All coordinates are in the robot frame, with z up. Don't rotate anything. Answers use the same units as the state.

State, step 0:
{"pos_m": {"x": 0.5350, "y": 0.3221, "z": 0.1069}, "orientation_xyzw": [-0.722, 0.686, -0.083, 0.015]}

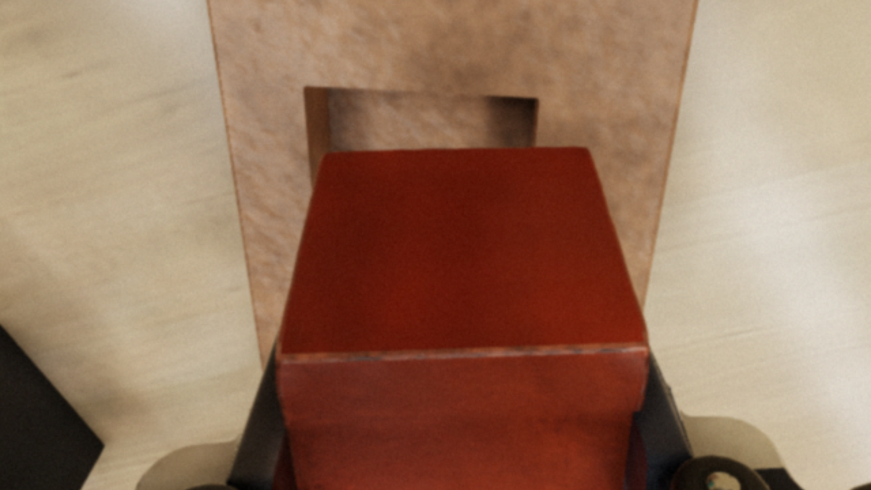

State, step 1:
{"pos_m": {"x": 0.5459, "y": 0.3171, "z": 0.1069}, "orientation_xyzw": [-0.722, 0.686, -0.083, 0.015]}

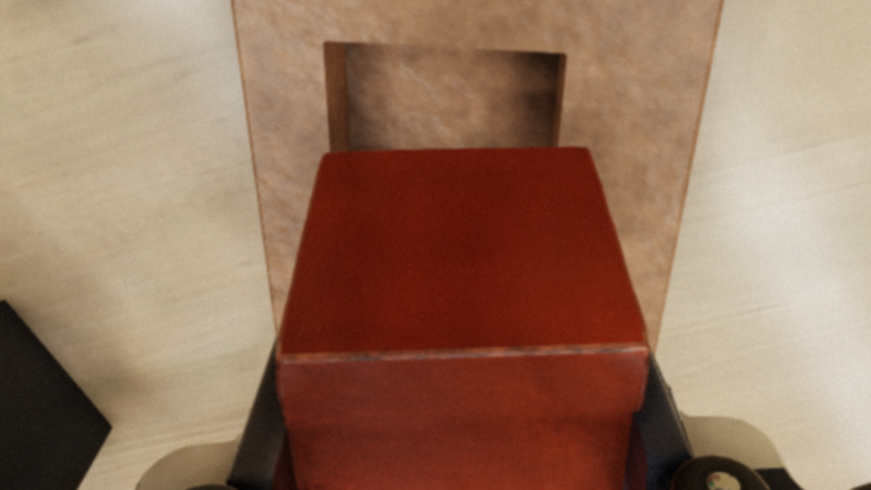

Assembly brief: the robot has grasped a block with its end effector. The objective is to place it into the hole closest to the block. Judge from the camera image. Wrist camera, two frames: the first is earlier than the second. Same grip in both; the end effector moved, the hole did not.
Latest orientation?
[-0.722, 0.686, -0.083, 0.015]

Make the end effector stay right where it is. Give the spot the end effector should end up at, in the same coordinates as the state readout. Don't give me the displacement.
{"x": 0.5459, "y": 0.3171, "z": 0.1069}
